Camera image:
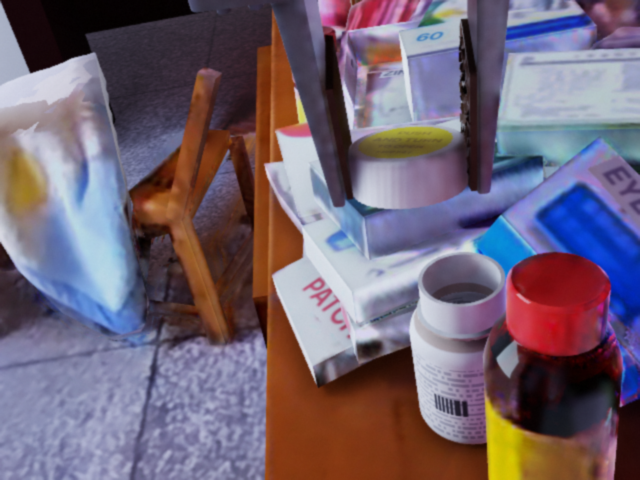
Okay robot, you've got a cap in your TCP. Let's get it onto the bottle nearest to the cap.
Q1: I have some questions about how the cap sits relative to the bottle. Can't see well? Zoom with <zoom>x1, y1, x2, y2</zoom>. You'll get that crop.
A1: <zoom>260, 40, 580, 360</zoom>
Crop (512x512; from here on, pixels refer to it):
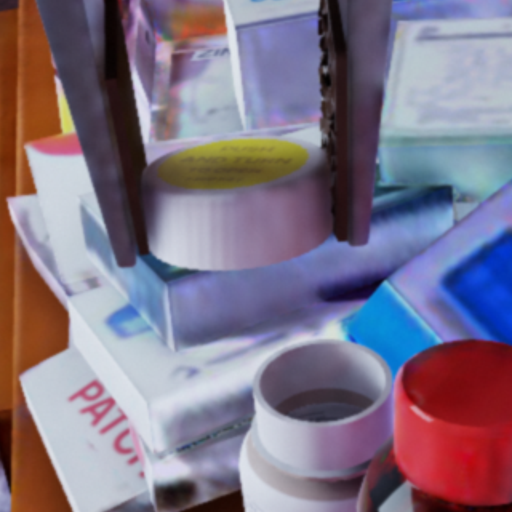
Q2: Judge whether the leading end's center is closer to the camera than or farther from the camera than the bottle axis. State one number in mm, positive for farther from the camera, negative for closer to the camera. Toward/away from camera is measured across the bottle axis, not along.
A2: -6
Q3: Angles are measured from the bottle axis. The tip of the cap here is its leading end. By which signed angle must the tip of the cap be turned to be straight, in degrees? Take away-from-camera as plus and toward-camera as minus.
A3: +10.8°
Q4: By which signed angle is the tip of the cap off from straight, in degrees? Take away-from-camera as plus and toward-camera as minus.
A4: -10.8°
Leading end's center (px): (239, 233)
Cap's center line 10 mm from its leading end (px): (234, 186)
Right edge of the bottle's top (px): (392, 374)
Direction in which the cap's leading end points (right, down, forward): [0.14, 0.90, 0.42]
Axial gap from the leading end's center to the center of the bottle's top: 45 mm
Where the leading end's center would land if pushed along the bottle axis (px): (259, 402)
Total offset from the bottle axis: 15 mm
